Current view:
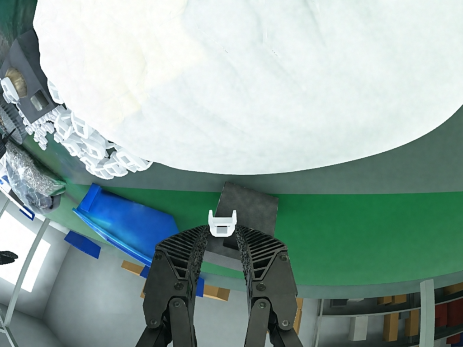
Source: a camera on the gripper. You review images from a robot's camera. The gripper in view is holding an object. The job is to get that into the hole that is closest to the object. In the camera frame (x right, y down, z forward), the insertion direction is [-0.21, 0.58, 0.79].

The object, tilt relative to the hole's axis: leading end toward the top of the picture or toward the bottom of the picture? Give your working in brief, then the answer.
Leading end at [221, 233]
20 mm back along its center line: [222, 220]
If it were straight, that would be at [225, 225]
The difference has a component of 5.3 px toward the top of the picture
At about 1.13 px/mm, that's 5.3 / 1.13 = 4.7 mm
Its tail end leans asin(4.7 / 20) = 14° that way, so its leading end points toward the bottom of the picture
Answer: down
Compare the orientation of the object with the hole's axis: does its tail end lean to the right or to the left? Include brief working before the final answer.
Leading end at [221, 233]
20 mm back along its center line: [222, 220]
If it were straight, that would be at [225, 225]
The difference has a component of 3.4 px to the left
At about 1.22 px/mm, that's 3.4 / 1.22 = 2.8 mm
Its tail end leans asin(2.8 / 20) = 8° that way, so its leading end points to the right
Answer: left
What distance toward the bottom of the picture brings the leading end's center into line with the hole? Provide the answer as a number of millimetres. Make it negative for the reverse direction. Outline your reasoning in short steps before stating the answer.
Leading end at [221, 233], hole at [237, 244]
Gap along the axis ≈ 1.8 mm
Pushed straight in, it lands at [221, 234]
Its miss has a component of 9.3 px toward the top of the picture
Scale that way ≈ 1.05 px/mm
Offset = 9.3 / 1.05 = 8.9 mm
Answer: 8.9
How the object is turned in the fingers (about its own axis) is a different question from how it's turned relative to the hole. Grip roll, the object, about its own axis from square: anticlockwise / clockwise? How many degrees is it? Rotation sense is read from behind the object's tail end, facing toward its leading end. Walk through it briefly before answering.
Across its leading end, its midline runs from [213, 233] to [229, 233]
Square in the fingers, that would run from [213, 233] to [229, 234]
So it's rolled about 2° anticlockwise
Answer: anticlockwise, 2°
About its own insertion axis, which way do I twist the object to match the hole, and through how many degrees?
Clockwise, through 15 degrees.
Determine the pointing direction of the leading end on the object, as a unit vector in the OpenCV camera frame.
[-0.07, 0.76, 0.64]
